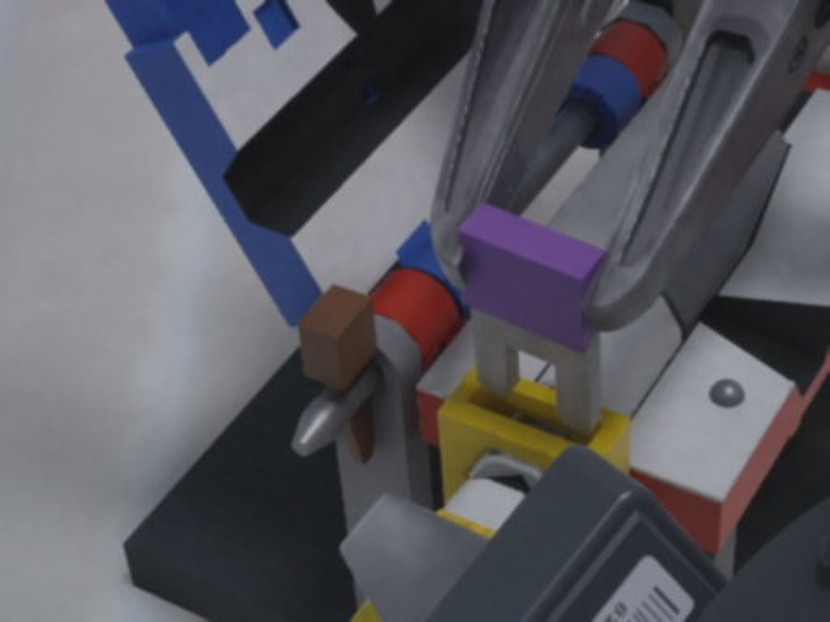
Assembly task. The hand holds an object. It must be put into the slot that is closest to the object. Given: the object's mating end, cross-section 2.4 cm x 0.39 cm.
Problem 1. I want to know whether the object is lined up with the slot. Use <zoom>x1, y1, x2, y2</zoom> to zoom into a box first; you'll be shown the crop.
<zoom>300, 70, 740, 510</zoom>
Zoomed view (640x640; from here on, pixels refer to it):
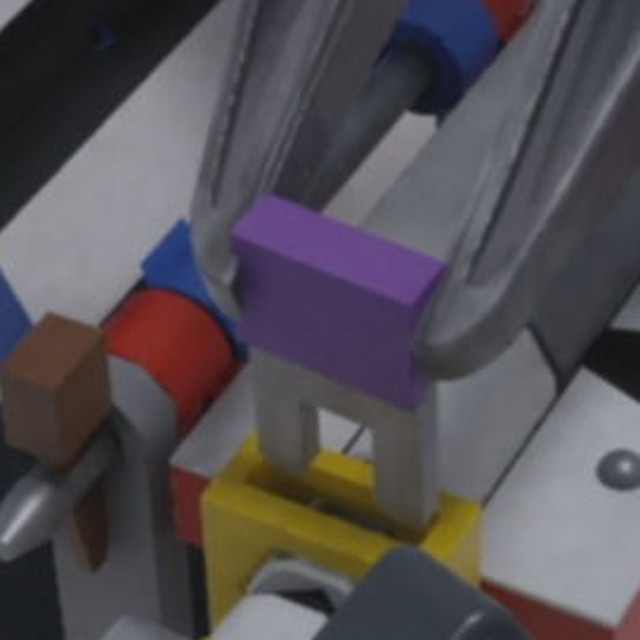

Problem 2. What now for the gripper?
Swing the object's upper end 3.5° further from the camera, pivoting on its bottom. Turn it 3.4° anticlockwise, as seen from its upper end. Move the object 1 mm to the left and 2 mm further from the camera. Then guide it straight in.

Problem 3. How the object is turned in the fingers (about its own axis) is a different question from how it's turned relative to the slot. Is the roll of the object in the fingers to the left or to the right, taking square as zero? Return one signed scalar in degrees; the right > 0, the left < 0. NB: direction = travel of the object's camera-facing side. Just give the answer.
-6.0

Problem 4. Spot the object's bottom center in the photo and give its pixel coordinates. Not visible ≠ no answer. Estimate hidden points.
(347, 493)

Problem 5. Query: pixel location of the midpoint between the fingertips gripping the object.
(329, 324)

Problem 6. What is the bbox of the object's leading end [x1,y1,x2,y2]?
[265, 452, 432, 535]

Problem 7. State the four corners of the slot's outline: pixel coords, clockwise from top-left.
(266, 450), (441, 514), (418, 548), (242, 482)

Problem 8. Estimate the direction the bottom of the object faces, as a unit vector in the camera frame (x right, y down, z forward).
[0.08, 0.69, 0.72]

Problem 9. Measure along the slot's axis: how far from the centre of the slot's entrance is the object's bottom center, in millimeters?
3 mm

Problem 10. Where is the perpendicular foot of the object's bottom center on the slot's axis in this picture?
(340, 479)

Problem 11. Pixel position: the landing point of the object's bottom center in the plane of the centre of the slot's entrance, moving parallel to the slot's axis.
(348, 512)

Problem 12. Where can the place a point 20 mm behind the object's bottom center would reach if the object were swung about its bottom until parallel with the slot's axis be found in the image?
(345, 375)
